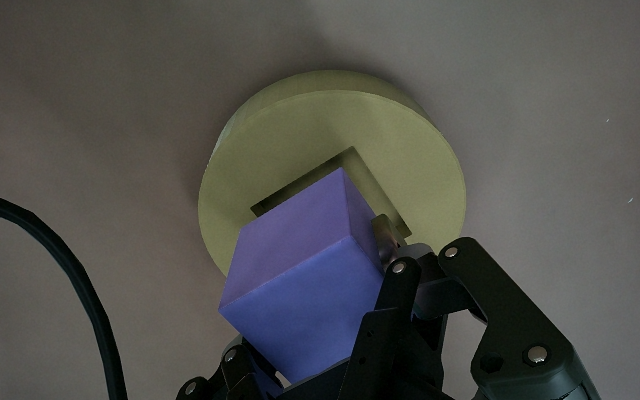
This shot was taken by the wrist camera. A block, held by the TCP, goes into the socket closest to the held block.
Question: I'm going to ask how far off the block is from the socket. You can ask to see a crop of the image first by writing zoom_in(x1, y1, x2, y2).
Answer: zoom_in(140, 20, 520, 400)
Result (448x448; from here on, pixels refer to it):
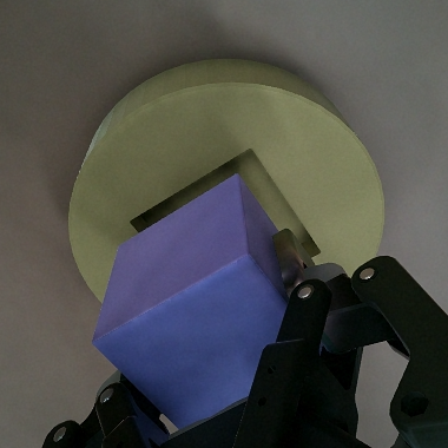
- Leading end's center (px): (216, 262)
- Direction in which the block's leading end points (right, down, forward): [-0.01, -0.46, 0.89]
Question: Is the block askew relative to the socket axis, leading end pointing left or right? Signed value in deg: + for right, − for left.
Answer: 1
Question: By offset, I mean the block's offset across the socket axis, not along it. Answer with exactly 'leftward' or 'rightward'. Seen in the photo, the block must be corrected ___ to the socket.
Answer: rightward
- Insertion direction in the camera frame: [-0.04, -0.51, 0.86]
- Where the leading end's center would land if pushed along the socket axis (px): (214, 233)
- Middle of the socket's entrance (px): (227, 237)
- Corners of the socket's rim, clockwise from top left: (128, 221), (250, 147), (321, 252), (208, 312)
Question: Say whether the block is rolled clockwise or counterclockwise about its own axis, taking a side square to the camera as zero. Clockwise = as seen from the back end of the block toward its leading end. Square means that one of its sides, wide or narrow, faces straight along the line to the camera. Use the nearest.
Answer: Counterclockwise
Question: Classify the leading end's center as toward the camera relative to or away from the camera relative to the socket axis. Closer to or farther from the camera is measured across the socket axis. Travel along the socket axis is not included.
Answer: Toward
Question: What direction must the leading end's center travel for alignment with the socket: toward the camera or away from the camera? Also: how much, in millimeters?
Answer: Away, 2.7 mm
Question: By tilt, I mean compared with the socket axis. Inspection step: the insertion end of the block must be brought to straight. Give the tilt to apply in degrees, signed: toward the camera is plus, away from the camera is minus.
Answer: 3°
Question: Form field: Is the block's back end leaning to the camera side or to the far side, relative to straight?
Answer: The back end leans 3° to the camera side.
